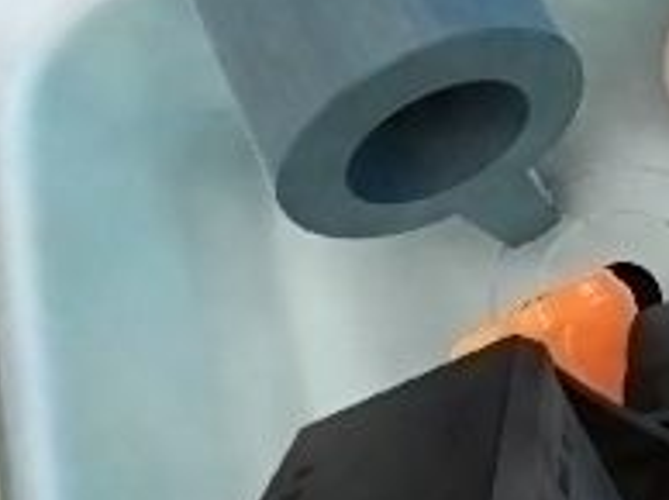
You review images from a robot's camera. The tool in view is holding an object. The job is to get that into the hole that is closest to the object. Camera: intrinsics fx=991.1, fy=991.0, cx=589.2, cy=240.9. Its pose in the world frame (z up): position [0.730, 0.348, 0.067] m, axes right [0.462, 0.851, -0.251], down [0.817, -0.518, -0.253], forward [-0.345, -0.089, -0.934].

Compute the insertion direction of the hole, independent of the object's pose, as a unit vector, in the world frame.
[-1.00, 0.00, 0.00]
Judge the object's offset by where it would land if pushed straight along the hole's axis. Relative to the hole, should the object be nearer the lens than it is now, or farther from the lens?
Nearer
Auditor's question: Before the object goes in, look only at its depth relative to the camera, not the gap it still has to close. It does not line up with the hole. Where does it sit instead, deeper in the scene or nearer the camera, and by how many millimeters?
Deeper in the scene, 2 mm
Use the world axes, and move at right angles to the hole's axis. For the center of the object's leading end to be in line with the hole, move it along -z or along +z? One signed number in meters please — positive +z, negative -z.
0.002
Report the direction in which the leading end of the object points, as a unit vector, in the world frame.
[-0.96, 0.05, 0.27]
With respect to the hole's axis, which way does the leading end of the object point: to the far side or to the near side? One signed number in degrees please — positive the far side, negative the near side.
-16.1
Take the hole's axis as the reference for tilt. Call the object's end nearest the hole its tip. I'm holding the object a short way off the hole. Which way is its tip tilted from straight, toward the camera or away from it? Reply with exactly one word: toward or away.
toward
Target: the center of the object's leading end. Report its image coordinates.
(527, 305)
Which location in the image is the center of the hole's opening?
(440, 145)
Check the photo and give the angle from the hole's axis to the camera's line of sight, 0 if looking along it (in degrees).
60.9 deg
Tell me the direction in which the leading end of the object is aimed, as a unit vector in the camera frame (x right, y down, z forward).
[-0.47, -0.88, 0.07]
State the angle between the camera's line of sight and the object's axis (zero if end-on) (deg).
87.4 deg
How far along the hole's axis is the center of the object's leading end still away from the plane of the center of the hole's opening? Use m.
0.033 m
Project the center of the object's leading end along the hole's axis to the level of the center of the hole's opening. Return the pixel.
(445, 149)
